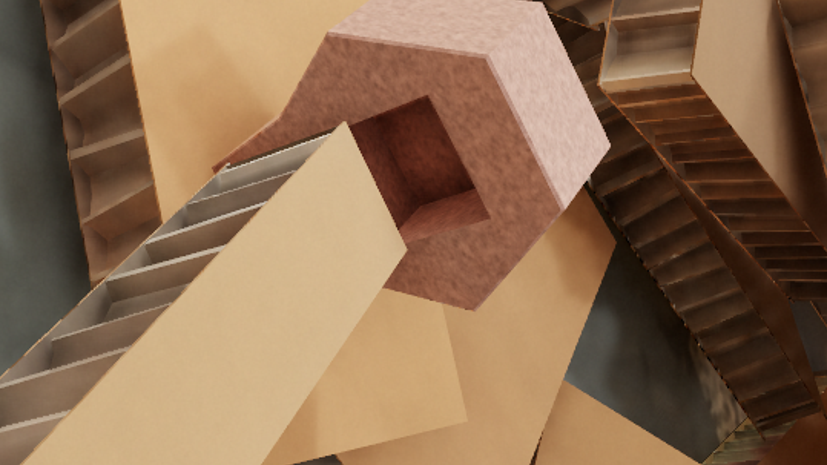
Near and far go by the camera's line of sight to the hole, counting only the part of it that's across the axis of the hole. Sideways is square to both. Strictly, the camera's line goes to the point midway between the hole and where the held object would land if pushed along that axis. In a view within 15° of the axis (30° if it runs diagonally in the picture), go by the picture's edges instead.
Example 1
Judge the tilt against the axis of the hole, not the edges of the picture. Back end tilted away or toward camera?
toward
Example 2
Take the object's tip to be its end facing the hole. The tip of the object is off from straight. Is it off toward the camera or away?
away
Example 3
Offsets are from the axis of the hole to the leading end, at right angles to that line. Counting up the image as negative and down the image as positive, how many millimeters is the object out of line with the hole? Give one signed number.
-7.6 mm
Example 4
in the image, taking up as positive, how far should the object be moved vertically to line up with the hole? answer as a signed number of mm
-7.6 mm
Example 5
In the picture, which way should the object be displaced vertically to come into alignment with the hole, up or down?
Down
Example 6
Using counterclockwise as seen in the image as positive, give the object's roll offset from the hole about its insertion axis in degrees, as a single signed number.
-3
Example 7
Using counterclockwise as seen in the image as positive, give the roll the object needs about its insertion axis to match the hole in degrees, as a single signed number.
3
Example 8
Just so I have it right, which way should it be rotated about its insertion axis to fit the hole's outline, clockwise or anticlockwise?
Anticlockwise
